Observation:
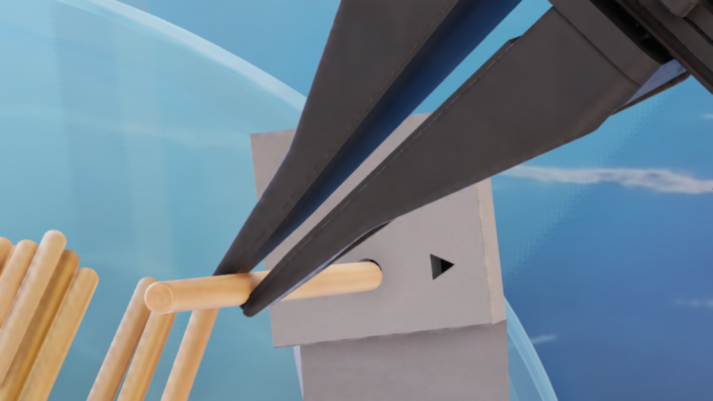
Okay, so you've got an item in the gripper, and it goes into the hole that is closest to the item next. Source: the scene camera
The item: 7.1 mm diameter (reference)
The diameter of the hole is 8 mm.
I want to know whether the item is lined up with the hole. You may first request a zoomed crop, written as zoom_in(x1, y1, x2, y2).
zoom_in(320, 220, 430, 330)
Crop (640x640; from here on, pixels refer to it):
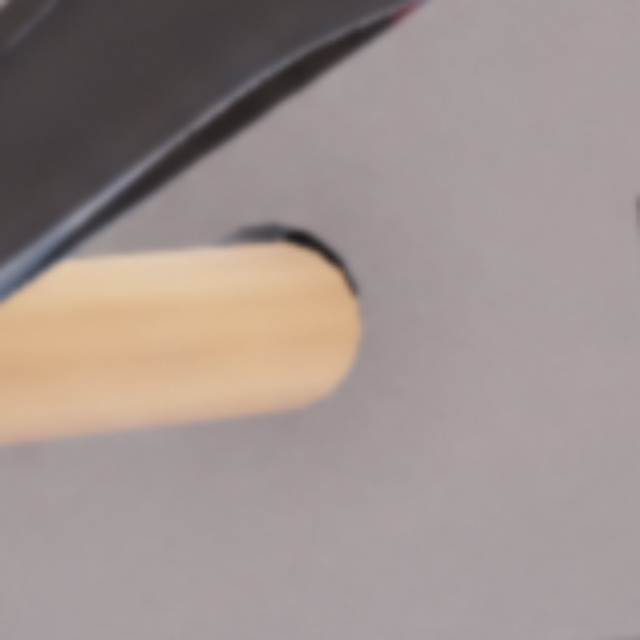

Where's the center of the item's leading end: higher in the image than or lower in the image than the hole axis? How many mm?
lower, 0.1 mm

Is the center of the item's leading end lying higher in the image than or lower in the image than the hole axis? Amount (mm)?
lower, 0.1 mm
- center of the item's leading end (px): (277, 326)
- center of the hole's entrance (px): (268, 316)
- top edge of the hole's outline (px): (268, 223)
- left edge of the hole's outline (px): (176, 315)
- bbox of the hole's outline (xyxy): [177, 224, 358, 407]
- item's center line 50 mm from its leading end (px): (116, 343)
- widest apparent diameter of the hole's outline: 186 px
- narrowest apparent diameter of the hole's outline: 180 px
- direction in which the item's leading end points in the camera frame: [0.13, 0.01, 0.99]
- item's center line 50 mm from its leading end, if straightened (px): (112, 345)
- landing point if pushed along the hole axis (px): (349, 318)
